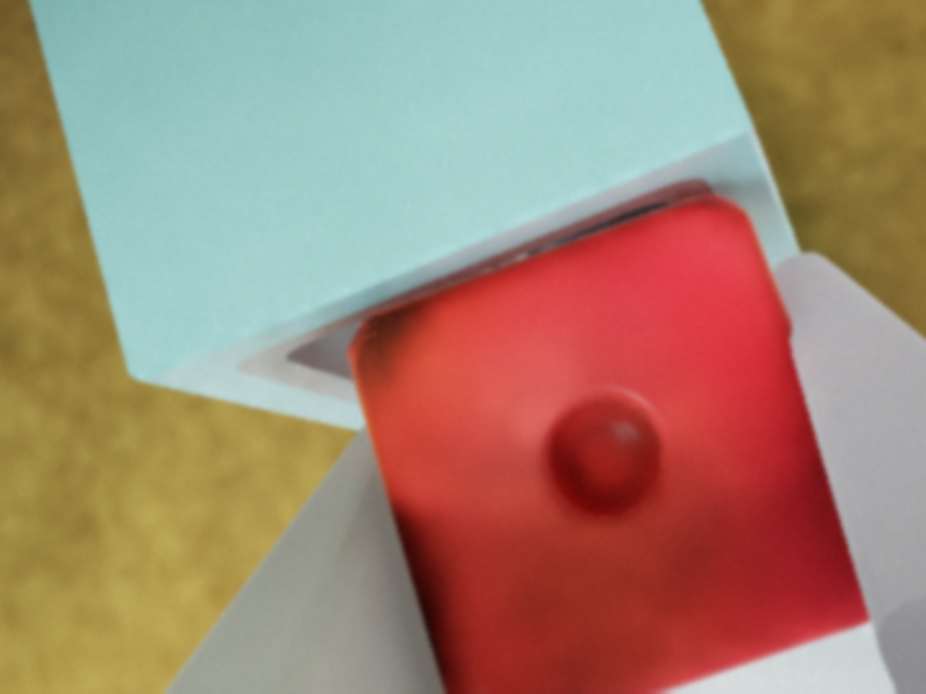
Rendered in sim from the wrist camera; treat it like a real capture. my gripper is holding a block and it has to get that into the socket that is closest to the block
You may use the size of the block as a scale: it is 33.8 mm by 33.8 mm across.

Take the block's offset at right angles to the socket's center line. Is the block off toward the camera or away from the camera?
toward the camera
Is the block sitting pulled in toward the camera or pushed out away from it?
Pulled in toward the camera, 4.6 mm.
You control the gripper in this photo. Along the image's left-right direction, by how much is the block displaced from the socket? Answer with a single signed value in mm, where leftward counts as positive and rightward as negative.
-4.2 mm
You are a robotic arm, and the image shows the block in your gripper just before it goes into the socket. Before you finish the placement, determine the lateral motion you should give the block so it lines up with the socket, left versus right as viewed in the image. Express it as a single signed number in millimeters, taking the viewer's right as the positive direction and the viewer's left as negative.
-4.2 mm
